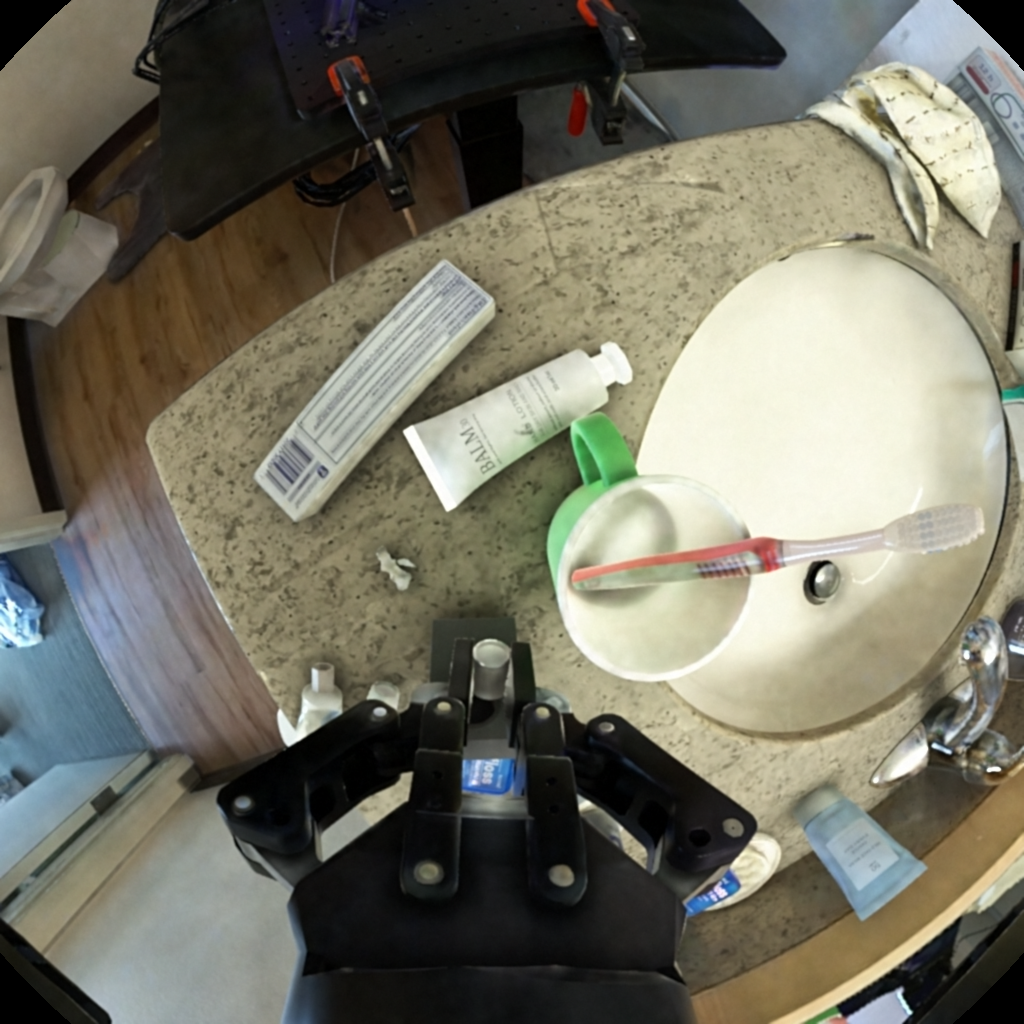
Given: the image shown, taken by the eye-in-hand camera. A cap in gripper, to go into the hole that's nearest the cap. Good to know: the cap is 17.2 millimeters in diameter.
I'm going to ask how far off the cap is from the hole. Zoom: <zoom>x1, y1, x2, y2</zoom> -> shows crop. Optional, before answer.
<zoom>430, 620, 570, 760</zoom>
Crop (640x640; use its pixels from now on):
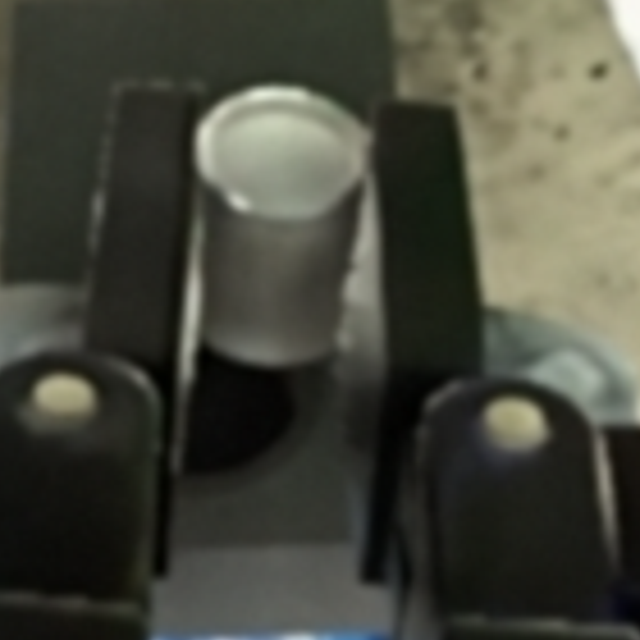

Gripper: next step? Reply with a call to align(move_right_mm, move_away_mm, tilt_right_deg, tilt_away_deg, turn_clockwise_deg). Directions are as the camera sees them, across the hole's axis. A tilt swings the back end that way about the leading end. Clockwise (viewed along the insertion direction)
align(-7.4, 1.4, -4, -8, 0)

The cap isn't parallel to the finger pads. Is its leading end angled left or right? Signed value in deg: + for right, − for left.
+1

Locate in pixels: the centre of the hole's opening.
[192, 380]

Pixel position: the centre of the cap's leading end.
[272, 290]

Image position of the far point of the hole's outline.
[189, 288]

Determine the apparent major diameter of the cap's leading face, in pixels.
203 px

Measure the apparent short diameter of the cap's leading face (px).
152 px

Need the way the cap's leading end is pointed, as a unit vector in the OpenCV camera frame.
[-0.09, 0.87, 0.49]

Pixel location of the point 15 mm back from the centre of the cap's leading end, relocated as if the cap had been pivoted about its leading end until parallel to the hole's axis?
[271, 195]
